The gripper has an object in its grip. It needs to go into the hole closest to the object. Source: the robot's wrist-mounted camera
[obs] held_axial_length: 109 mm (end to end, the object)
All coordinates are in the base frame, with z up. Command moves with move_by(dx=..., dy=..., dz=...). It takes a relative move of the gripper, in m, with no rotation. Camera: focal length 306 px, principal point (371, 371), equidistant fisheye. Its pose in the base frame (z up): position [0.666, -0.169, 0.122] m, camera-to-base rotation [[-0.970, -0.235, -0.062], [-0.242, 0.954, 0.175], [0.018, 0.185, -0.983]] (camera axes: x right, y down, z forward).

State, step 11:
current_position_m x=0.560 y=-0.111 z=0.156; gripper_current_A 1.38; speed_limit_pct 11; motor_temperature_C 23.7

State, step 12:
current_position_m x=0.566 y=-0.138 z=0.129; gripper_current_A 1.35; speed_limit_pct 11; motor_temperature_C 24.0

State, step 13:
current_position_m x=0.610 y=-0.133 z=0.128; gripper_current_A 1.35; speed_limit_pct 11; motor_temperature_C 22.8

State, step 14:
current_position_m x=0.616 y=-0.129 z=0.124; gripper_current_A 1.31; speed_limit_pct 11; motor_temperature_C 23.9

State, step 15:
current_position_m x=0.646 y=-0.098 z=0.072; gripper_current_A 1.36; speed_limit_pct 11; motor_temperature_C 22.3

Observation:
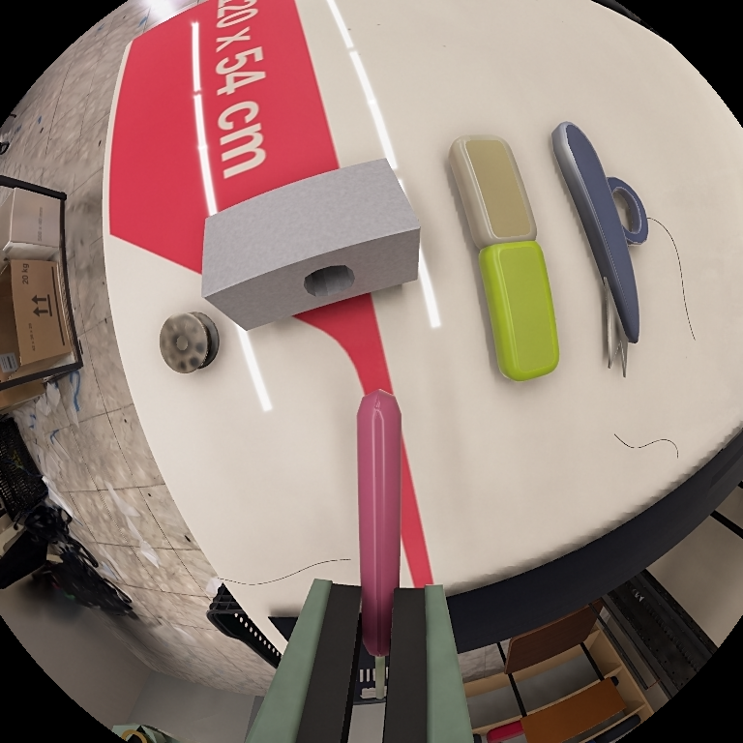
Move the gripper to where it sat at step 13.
move_by(dx=-0.036, dy=-0.035, dz=0.056)
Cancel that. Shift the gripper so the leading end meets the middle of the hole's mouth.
move_by(dx=0.020, dy=-0.022, dz=-0.027)
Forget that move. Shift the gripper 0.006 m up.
move_by(dx=0.000, dy=0.000, dz=0.006)
